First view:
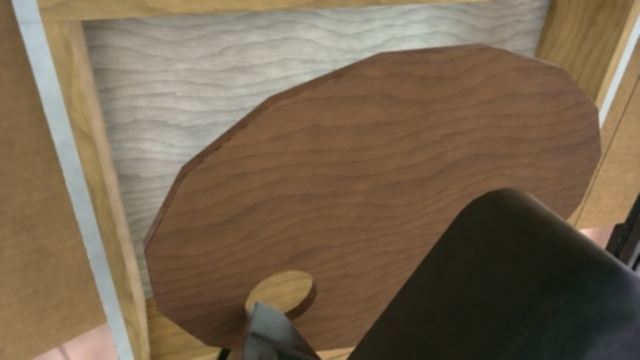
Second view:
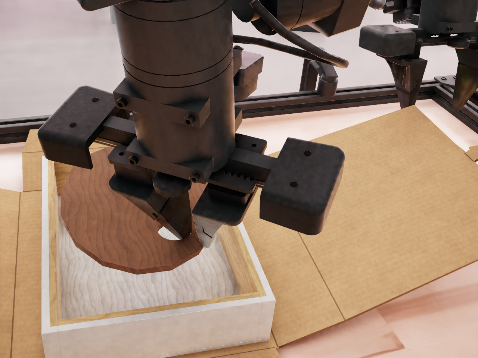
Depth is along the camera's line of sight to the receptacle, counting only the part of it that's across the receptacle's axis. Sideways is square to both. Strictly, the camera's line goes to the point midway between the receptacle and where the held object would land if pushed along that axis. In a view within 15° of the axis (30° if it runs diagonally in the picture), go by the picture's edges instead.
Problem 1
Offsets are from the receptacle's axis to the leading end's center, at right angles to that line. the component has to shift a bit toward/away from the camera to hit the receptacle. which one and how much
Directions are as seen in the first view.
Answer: away, 6.1 mm
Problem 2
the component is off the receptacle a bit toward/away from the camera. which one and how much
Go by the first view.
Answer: toward, 6.1 mm
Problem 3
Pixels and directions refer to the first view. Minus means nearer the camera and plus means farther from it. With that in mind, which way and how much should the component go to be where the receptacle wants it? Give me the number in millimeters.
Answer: +6.1 mm
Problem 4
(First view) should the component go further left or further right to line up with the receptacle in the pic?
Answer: further right
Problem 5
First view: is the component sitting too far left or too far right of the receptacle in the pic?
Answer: too far left
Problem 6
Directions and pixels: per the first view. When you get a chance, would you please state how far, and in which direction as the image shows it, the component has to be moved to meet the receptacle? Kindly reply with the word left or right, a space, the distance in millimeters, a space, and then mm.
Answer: right 1.2 mm
